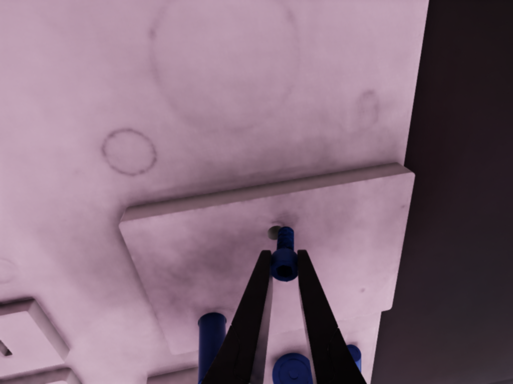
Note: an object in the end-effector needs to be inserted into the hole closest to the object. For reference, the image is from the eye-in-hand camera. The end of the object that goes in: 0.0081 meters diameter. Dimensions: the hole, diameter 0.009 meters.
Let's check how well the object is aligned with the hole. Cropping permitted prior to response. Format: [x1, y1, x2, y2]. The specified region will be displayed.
[230, 170, 330, 270]
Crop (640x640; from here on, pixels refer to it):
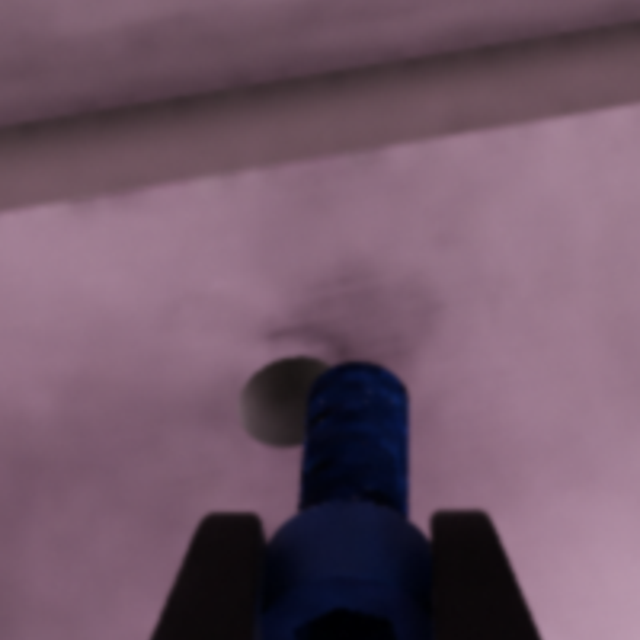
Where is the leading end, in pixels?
[357, 398]
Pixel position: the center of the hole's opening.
[292, 403]
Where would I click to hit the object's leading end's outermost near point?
[343, 358]
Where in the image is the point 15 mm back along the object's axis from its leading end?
[352, 521]
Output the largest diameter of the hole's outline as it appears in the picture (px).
109
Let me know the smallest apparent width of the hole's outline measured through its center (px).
85
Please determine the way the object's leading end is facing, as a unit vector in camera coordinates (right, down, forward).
[0.11, -0.48, 0.87]
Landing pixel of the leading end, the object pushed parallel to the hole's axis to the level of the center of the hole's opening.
[347, 373]
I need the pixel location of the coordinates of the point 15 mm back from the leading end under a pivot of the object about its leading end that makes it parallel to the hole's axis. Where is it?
[406, 518]
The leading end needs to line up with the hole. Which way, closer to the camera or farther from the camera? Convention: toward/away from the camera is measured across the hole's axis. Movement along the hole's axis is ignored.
farther
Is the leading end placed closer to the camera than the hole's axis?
yes
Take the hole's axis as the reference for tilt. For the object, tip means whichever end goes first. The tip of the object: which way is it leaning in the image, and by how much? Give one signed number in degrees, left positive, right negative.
-15°
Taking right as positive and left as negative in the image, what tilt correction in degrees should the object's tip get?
-15°
